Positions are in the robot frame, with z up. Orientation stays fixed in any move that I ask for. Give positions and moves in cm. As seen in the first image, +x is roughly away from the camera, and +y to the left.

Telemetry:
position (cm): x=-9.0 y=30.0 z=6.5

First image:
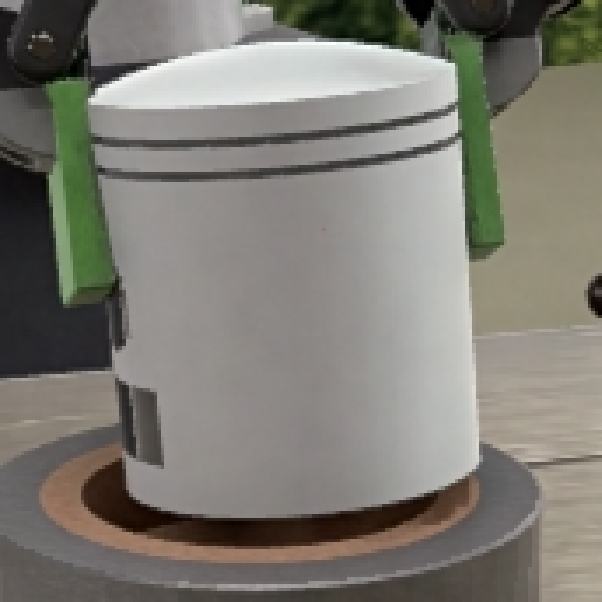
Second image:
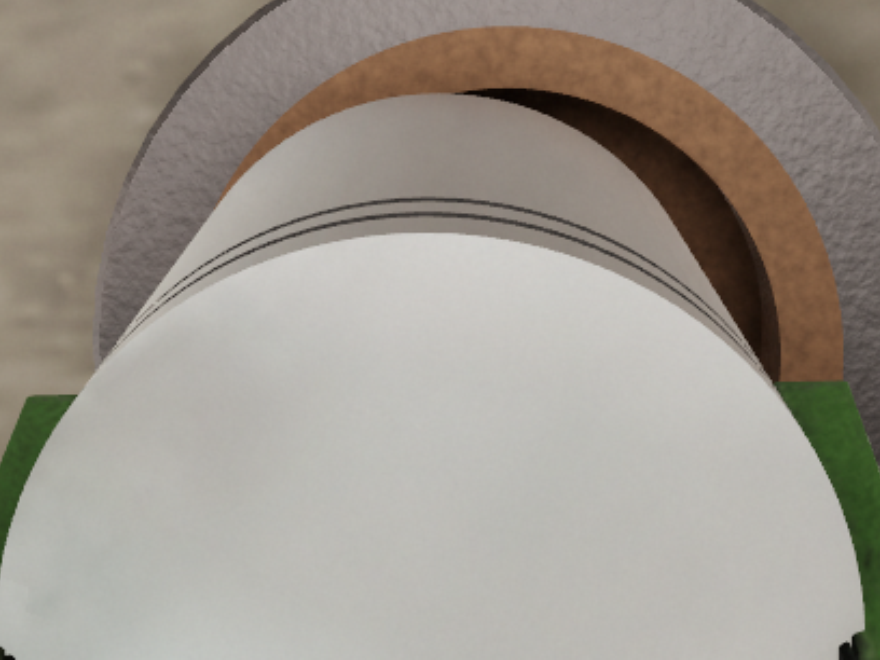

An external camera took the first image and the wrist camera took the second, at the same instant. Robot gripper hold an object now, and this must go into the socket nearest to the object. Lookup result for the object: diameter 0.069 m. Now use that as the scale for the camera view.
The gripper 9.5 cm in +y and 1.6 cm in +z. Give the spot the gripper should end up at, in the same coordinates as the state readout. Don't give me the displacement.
x=-9.0 y=39.5 z=8.1
